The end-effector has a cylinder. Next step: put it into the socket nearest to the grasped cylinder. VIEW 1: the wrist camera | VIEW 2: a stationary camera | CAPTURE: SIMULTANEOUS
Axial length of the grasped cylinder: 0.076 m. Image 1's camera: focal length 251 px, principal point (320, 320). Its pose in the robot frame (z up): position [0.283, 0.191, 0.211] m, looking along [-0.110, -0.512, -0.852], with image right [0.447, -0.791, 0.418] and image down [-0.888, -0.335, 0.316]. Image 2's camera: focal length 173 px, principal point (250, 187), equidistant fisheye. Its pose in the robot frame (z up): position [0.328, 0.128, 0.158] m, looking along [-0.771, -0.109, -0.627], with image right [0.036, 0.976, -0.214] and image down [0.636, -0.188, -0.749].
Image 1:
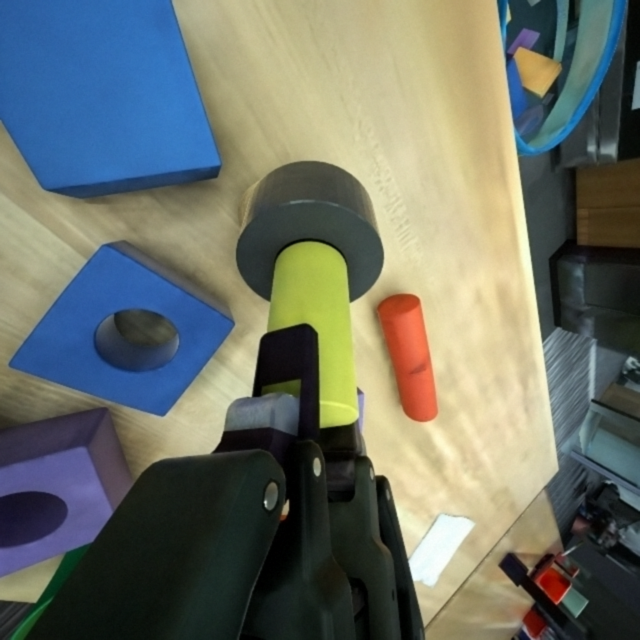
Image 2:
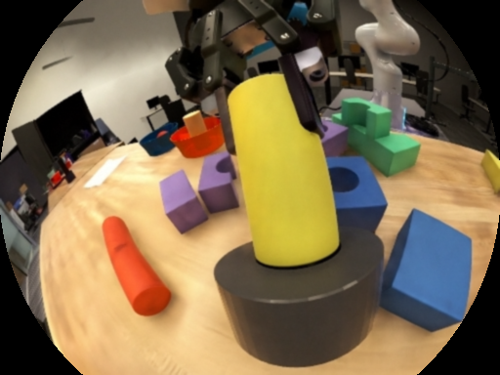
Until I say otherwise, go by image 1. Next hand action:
It's lined up and straight, so guide it straight in.
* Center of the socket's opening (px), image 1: (310, 269)
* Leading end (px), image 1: (311, 270)
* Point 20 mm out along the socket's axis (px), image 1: (310, 298)
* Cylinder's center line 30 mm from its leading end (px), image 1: (310, 316)
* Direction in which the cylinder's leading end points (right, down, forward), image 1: [-0.01, -0.83, 0.55]
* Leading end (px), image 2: (297, 249)
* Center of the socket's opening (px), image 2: (297, 249)
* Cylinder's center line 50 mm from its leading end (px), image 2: (276, 141)
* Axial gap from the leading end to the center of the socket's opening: 0 mm
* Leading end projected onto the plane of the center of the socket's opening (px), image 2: (297, 249)
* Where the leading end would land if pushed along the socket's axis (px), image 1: (311, 269)
